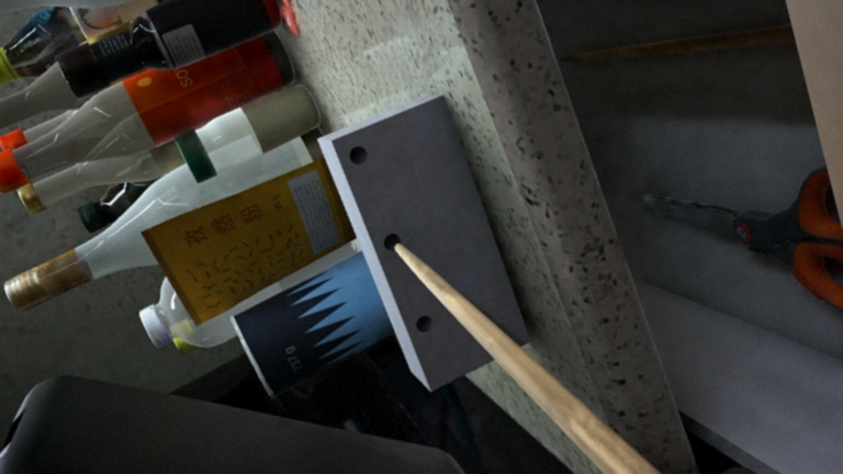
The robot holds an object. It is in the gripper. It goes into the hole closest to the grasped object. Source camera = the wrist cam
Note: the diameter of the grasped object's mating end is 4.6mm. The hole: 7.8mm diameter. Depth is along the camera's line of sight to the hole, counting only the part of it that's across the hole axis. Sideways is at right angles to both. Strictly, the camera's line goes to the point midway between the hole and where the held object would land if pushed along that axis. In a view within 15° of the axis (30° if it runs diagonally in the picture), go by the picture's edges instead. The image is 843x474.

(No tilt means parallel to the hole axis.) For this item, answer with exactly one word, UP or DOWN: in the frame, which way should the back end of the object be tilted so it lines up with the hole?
UP
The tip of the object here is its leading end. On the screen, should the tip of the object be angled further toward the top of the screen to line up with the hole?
No
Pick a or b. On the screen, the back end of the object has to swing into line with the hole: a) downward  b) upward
b
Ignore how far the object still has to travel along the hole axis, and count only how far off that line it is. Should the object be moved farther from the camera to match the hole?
Yes
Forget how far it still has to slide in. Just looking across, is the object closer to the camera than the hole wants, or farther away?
closer
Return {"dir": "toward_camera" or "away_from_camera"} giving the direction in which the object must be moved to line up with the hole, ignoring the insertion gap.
{"dir": "away_from_camera"}
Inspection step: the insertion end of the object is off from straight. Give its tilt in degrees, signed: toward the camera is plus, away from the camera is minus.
-2°
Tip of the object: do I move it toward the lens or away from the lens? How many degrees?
Toward the lens, 2°
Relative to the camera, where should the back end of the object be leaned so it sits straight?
Away from the camera
